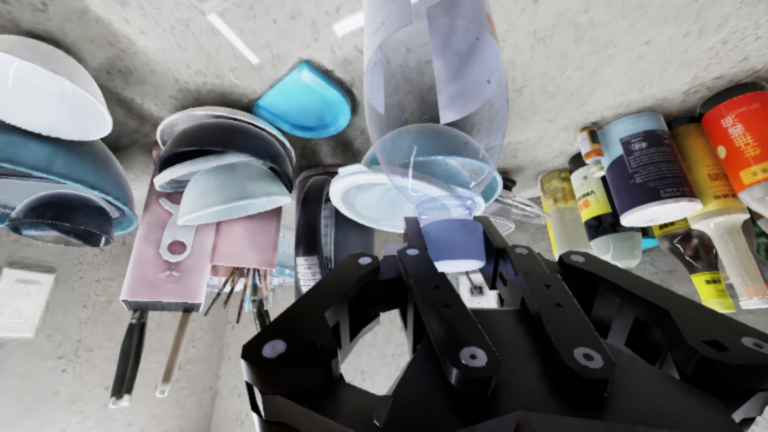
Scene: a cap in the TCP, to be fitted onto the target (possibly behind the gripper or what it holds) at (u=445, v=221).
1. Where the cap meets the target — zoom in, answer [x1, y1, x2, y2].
[390, 180, 510, 300]
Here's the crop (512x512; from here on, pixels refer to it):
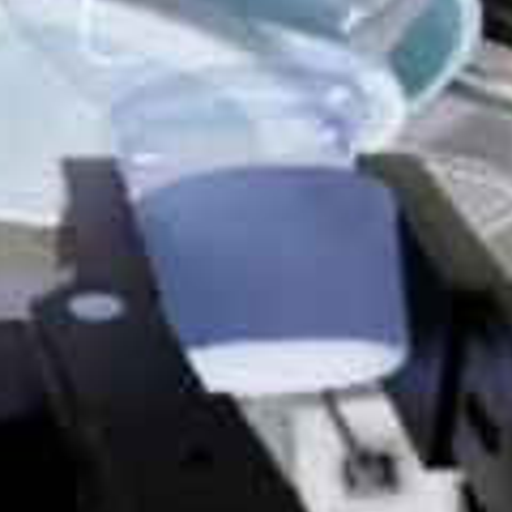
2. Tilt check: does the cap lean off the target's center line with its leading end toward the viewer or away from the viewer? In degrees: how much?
toward, 1°
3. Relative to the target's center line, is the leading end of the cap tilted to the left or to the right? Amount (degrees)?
right, 1°
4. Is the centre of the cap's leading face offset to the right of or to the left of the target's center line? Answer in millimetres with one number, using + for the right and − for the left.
1.8
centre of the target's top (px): (236, 175)
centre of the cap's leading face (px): (256, 209)
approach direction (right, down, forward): [-0.02, -0.92, 0.38]
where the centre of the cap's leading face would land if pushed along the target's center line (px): (253, 180)
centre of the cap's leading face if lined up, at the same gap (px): (239, 204)
